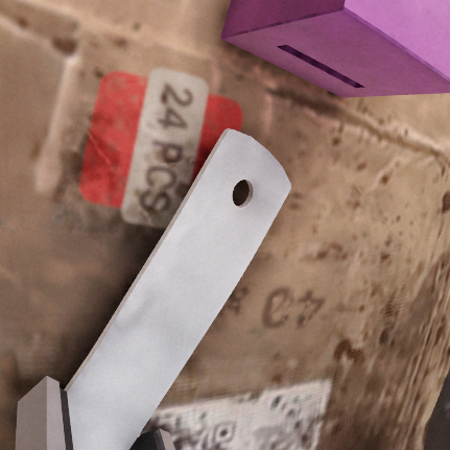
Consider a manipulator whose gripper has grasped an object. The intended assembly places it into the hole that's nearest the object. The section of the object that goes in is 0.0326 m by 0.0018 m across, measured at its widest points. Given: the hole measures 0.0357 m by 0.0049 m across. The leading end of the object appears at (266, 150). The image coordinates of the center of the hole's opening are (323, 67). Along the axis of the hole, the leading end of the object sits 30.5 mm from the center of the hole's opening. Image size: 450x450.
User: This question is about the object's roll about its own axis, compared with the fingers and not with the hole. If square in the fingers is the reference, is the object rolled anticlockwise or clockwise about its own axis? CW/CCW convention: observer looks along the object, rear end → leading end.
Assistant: Clockwise

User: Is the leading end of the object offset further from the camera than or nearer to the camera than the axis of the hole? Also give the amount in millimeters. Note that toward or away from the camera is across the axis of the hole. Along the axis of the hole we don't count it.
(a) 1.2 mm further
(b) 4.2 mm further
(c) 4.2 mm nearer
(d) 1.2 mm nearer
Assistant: c

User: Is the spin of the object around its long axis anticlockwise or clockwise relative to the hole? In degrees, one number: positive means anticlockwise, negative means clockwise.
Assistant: -8.1

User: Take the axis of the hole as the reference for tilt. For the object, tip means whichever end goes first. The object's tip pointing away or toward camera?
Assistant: away

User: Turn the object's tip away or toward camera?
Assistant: toward

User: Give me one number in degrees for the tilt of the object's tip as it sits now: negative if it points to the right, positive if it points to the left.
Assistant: -13.9°

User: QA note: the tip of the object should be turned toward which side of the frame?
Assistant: Left
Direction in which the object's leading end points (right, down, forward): [0.52, -0.81, 0.26]
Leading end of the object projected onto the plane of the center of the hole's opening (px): (291, 55)
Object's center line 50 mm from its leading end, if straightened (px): (220, 313)
